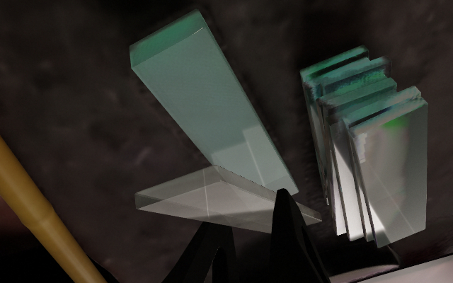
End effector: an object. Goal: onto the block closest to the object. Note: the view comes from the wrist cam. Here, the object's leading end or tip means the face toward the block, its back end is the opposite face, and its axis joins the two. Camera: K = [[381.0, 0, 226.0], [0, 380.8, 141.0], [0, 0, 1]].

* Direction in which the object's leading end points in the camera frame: [-0.19, -0.91, 0.38]

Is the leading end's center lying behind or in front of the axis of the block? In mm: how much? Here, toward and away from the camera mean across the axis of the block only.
Behind, 4 mm
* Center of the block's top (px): (234, 144)
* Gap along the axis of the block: 32 mm
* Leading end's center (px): (253, 205)

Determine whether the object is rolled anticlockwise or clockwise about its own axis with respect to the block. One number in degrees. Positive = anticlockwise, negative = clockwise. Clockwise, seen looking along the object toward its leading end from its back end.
7

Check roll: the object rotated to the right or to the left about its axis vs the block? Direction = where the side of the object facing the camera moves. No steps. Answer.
Left
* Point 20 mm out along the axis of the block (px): (246, 177)

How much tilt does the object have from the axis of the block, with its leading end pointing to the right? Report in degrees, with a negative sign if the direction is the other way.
7

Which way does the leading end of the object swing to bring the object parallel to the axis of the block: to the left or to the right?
Left

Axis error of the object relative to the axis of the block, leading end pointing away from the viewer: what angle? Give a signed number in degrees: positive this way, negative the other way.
-20

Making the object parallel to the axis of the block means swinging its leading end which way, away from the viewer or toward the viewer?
Away
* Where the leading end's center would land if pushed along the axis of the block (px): (234, 150)
